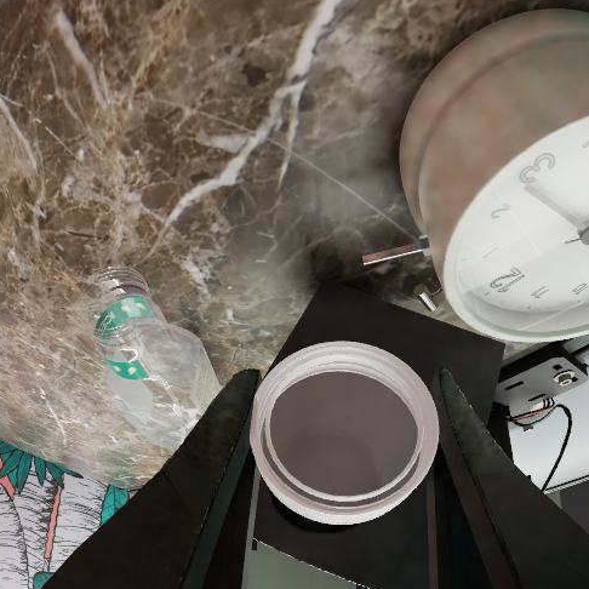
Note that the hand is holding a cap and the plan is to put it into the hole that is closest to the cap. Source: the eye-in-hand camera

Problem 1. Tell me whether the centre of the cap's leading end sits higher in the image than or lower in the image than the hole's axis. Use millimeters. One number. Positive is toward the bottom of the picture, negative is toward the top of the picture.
4

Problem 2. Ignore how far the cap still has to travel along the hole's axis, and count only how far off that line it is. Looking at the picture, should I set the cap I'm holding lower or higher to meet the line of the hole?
higher

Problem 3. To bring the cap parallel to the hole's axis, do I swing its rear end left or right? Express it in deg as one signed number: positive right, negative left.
-1

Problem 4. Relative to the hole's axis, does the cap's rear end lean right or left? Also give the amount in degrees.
1° right

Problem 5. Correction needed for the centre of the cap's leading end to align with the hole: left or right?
Left

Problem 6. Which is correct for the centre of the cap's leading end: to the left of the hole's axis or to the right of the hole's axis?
Right

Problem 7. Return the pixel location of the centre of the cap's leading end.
[340, 442]

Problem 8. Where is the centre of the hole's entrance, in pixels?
[324, 478]

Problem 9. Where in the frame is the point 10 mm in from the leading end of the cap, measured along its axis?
[343, 429]

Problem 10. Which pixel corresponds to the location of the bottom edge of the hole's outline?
[323, 533]

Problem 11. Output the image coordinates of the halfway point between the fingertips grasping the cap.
[342, 390]

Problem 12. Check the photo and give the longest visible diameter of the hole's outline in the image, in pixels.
115

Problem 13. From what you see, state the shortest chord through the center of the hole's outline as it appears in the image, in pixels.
106

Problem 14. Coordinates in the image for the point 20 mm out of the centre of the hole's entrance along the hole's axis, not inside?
[324, 465]

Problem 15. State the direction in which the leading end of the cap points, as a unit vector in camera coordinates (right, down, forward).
[-0.07, 0.69, 0.72]

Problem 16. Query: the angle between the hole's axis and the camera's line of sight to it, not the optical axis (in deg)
13

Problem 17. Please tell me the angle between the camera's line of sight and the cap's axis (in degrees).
17

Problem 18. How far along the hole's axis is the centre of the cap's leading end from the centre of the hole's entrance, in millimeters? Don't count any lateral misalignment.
Can't tell exactly from nearly end-on: probably 59 to 76 mm. A side view would help.

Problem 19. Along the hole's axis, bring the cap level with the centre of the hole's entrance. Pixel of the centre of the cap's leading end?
[333, 489]
